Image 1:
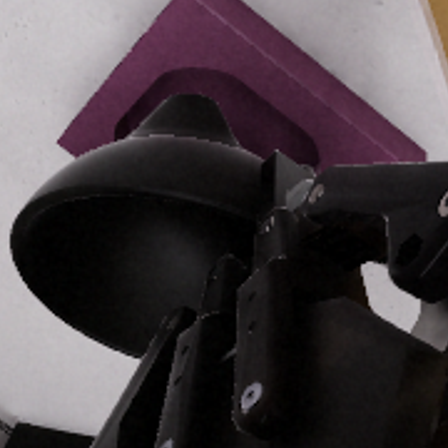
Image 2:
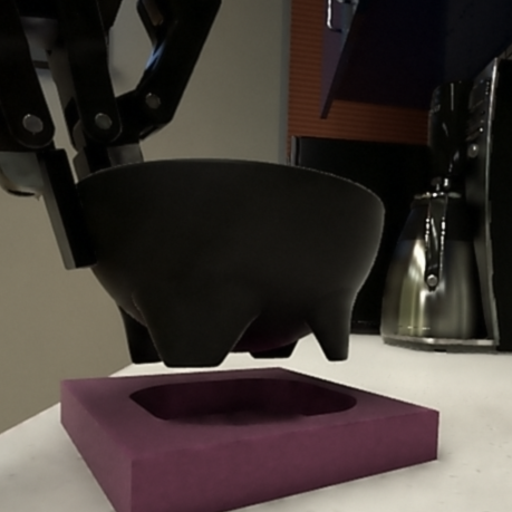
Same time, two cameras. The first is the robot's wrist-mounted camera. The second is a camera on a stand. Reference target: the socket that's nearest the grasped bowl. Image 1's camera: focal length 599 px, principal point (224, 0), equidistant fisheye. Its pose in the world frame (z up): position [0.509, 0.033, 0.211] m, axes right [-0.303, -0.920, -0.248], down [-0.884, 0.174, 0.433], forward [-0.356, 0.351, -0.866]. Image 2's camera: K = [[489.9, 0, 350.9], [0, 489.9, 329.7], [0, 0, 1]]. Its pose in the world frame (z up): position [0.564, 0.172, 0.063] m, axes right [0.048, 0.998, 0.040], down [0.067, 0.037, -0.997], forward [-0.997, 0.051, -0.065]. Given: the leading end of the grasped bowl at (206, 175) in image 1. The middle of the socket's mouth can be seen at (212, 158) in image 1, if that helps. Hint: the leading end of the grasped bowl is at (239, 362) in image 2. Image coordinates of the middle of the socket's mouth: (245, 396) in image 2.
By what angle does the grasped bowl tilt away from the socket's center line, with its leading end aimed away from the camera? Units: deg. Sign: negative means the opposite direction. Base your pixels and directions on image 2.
-6
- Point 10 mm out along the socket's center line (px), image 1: (206, 173)
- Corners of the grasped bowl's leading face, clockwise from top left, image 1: (92, 168), (186, 77), (333, 179), (222, 249)
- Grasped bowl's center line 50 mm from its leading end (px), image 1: (180, 274)
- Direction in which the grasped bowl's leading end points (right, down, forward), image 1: [0.17, -0.50, 0.85]
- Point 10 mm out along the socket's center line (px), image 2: (246, 372)
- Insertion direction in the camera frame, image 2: [-0.04, 1.00, 0.07]
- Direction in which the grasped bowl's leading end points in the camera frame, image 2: [0.02, 1.00, -0.02]
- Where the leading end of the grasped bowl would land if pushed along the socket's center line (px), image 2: (238, 397)
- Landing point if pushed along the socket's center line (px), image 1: (216, 153)
